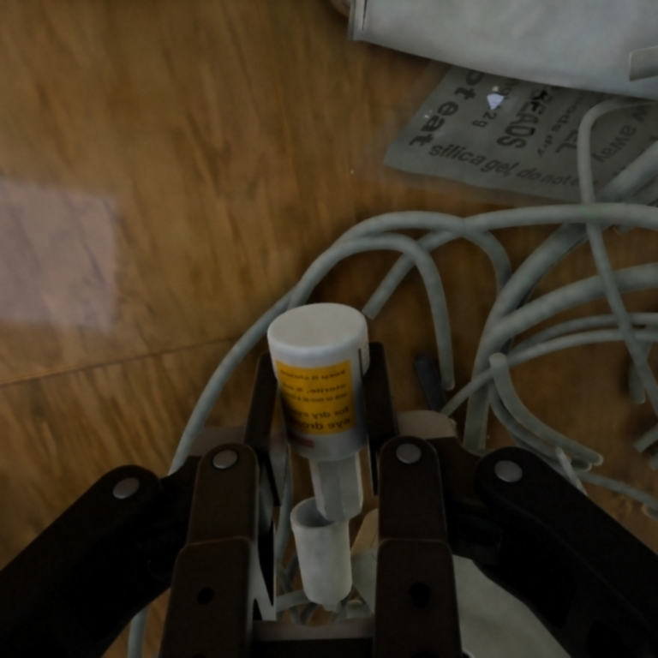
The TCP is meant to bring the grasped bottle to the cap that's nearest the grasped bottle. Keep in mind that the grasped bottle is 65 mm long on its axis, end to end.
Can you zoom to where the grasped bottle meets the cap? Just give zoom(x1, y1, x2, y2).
zoom(250, 310, 500, 560)
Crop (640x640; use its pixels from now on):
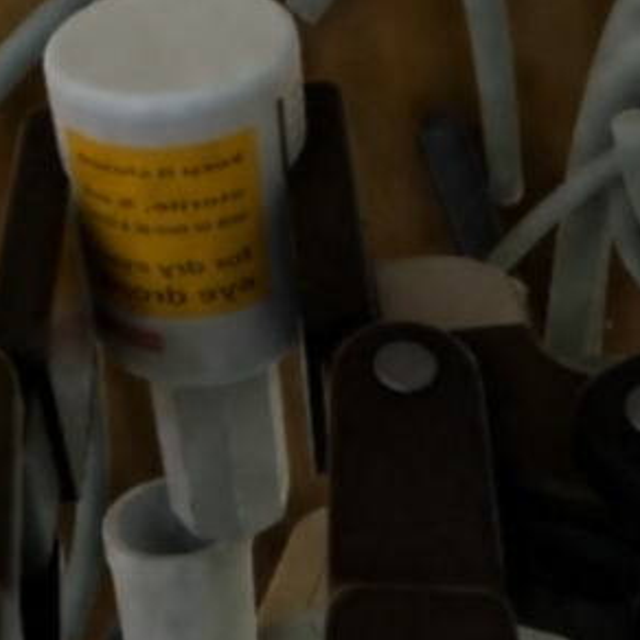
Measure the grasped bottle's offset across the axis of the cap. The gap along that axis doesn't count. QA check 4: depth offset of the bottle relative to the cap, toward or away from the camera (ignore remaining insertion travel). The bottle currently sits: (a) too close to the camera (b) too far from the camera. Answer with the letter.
a
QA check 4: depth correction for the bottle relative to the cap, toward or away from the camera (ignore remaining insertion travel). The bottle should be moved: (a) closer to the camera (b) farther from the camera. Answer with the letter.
b
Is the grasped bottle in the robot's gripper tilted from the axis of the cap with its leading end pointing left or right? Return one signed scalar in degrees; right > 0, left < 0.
1.5
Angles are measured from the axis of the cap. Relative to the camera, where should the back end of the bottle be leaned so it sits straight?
Away from the camera
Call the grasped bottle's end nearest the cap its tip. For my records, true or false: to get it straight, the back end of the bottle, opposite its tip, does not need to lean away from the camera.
False
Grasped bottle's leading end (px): (230, 494)
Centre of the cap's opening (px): (176, 516)
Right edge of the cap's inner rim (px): (238, 508)
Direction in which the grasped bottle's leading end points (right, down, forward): [0.10, 0.87, 0.47]
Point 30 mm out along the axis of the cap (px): (151, 305)
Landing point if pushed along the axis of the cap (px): (236, 546)
